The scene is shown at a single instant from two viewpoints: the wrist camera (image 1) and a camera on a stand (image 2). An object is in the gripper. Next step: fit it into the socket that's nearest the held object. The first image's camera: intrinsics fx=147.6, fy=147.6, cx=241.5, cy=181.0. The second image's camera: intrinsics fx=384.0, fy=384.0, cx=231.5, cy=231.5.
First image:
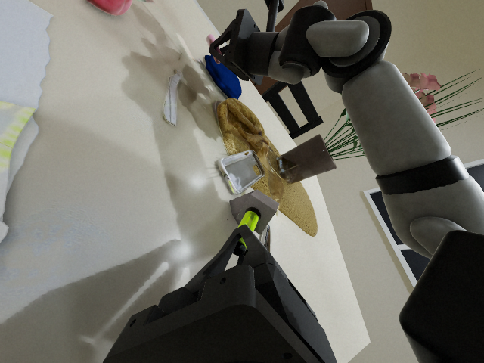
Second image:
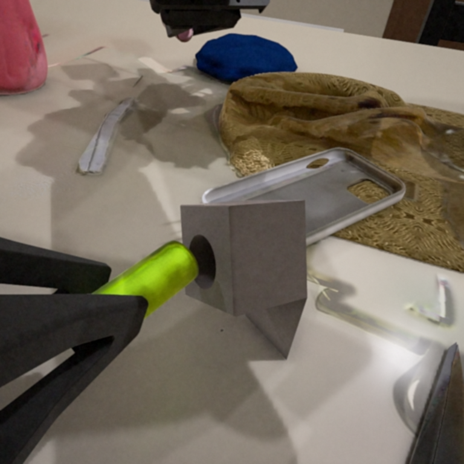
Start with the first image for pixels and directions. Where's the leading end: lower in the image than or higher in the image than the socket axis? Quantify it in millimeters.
Higher, 2 mm
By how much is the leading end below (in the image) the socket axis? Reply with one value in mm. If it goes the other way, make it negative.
-2
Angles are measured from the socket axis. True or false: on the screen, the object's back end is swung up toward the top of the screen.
False
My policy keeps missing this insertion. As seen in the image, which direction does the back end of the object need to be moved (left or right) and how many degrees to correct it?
Right, 5 degrees
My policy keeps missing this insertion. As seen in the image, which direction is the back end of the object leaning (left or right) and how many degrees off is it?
Left, 5 degrees
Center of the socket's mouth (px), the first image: (252, 215)
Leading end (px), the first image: (252, 215)
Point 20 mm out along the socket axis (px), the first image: (247, 221)
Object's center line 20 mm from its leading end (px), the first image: (246, 228)
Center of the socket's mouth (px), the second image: (201, 262)
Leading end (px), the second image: (184, 258)
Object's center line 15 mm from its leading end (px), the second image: (153, 280)
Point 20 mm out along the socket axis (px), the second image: (153, 269)
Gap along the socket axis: 7 mm
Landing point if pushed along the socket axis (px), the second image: (201, 255)
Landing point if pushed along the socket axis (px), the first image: (253, 213)
